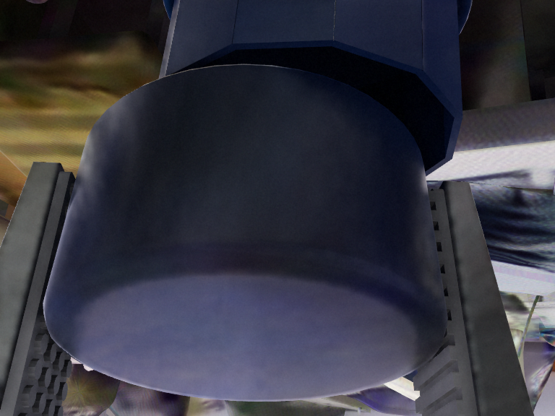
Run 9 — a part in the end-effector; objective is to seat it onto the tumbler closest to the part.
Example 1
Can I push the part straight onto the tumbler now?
No. Swing the part's back end 3 degrees left and 10 degrees to the far side, pivoting on its leading end. Shift the part 8.8 mm right and 6.5 mm to the near side. Then push it straight on.
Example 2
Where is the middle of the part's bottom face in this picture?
(254, 187)
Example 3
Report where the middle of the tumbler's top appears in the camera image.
(303, 139)
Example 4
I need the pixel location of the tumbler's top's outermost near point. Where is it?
(320, 39)
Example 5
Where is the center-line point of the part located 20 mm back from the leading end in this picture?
(250, 277)
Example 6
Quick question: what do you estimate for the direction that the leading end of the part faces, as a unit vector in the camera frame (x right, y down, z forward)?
[0.02, -0.83, 0.55]
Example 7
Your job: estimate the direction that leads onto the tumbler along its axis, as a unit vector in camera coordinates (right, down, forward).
[0.08, -0.91, 0.40]
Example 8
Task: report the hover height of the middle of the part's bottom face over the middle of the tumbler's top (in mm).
8.2
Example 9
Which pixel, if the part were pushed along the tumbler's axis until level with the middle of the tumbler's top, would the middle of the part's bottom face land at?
(258, 151)
